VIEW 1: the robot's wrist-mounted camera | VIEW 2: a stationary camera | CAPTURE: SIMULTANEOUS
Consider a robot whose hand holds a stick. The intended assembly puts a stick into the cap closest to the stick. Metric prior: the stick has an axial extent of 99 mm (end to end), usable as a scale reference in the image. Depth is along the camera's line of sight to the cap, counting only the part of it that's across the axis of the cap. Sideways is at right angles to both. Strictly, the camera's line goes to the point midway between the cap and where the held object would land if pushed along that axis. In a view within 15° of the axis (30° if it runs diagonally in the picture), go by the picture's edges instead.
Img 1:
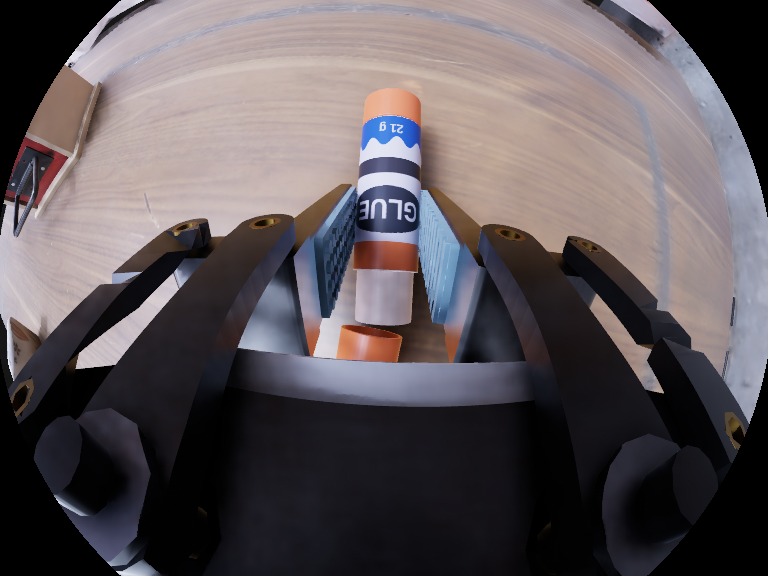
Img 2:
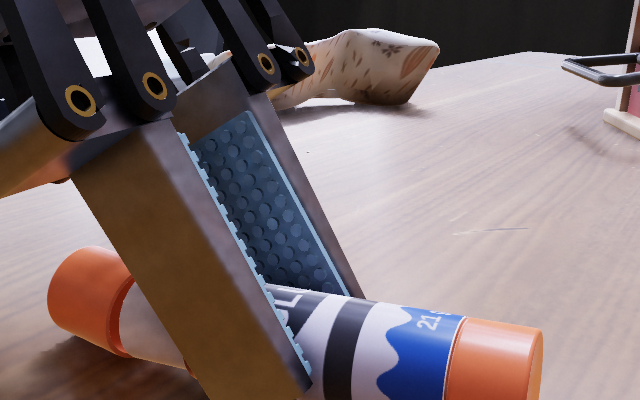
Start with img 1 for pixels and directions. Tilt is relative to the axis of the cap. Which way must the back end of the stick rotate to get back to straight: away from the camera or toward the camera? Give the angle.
Away from the camera, 5°
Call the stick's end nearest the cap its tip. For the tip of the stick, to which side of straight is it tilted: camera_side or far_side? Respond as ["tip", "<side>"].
["tip", "far_side"]
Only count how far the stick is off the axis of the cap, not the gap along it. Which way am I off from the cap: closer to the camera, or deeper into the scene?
Closer to the camera.
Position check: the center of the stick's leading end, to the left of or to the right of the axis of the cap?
Right
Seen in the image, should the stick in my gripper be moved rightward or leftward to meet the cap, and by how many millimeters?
Leftward, 3.7 mm
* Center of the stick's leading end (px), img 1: [383, 320]
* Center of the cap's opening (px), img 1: [371, 331]
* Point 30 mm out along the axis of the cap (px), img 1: [385, 261]
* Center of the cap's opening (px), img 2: [143, 311]
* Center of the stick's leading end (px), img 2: [147, 314]
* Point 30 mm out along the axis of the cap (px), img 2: [227, 346]
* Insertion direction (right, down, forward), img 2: [-0.84, -0.21, 0.50]
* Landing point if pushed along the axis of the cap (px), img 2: [132, 308]
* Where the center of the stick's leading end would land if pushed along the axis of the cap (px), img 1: [380, 333]
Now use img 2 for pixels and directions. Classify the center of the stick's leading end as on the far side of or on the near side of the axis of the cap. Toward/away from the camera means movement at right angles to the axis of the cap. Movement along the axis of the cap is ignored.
Near side
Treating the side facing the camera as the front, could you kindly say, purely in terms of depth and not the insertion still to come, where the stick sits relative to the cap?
In front of it
